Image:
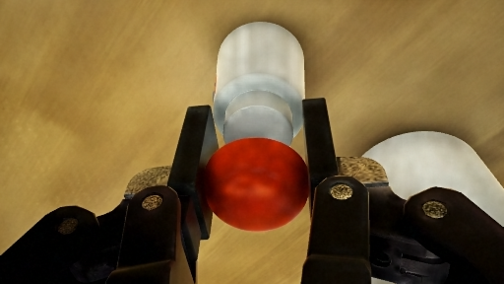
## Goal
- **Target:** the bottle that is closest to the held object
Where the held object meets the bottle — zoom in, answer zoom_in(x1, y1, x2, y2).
zoom_in(190, 70, 360, 240)
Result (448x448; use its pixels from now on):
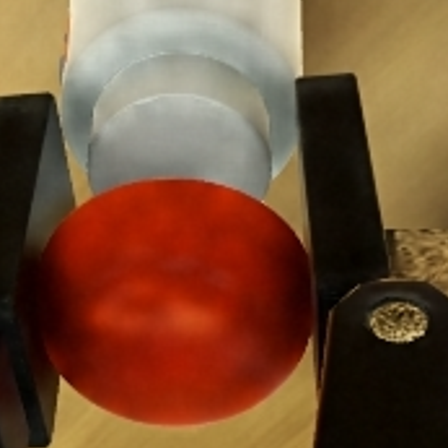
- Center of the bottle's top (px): (178, 175)
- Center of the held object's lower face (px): (175, 284)
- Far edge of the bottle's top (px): (175, 248)
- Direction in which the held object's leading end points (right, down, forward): [0.04, -0.62, 0.79]
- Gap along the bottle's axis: 0.0164 m
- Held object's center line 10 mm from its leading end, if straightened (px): (173, 350)
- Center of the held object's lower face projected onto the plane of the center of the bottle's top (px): (178, 192)
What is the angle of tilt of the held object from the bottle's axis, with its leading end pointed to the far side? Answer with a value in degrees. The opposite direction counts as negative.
-1
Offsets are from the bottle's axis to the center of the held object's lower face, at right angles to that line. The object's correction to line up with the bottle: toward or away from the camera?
Toward
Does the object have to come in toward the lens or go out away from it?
in
